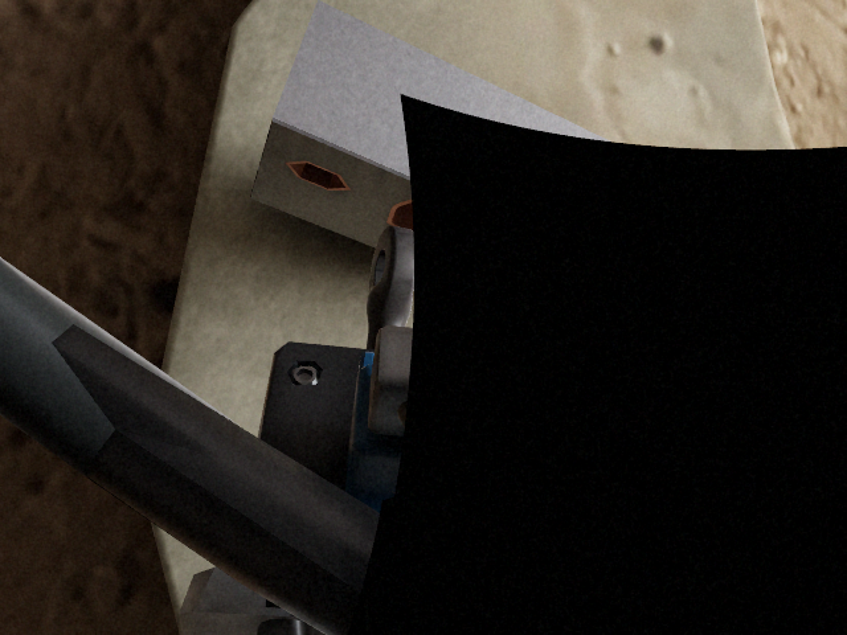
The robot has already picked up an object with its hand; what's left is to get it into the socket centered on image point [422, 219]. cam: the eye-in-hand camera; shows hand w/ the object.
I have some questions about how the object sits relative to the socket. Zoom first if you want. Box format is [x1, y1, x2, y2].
[280, 130, 530, 380]
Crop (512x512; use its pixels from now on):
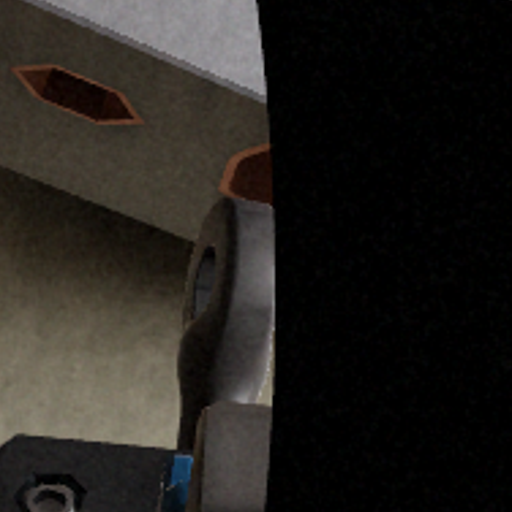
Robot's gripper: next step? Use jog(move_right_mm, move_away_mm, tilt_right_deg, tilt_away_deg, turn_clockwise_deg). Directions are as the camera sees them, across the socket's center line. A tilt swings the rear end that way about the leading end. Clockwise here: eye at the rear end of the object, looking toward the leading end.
jog(4.5, 9.5, -12, -4, 0)
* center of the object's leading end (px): (242, 200)
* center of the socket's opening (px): (292, 184)
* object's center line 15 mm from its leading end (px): (227, 342)
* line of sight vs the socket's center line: 73 degrees
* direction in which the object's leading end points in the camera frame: [0.10, -0.99, 0.09]
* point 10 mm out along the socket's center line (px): (264, 267)
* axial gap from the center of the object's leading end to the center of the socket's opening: 6.4 mm
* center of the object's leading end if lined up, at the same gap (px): (274, 237)
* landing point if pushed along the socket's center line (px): (261, 145)
